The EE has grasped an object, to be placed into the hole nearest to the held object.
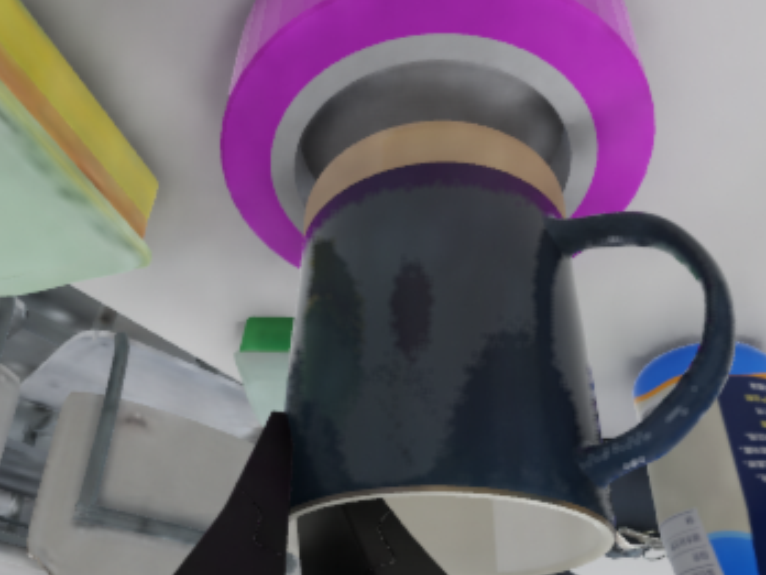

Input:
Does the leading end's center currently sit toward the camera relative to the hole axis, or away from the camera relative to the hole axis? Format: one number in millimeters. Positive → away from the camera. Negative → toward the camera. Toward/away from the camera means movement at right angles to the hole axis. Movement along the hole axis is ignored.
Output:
9.0
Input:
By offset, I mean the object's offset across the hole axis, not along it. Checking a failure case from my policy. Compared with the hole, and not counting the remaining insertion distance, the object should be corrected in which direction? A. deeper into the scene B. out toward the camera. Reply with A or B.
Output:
B
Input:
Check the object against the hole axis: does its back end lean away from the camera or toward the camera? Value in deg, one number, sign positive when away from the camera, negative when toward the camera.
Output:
1
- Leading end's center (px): [431, 213]
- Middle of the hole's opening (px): [429, 180]
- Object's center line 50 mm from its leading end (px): [434, 351]
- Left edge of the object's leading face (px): [314, 218]
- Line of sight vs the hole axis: 44°
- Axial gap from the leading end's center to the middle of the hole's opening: 5.0 mm
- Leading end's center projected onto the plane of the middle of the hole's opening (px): [431, 201]
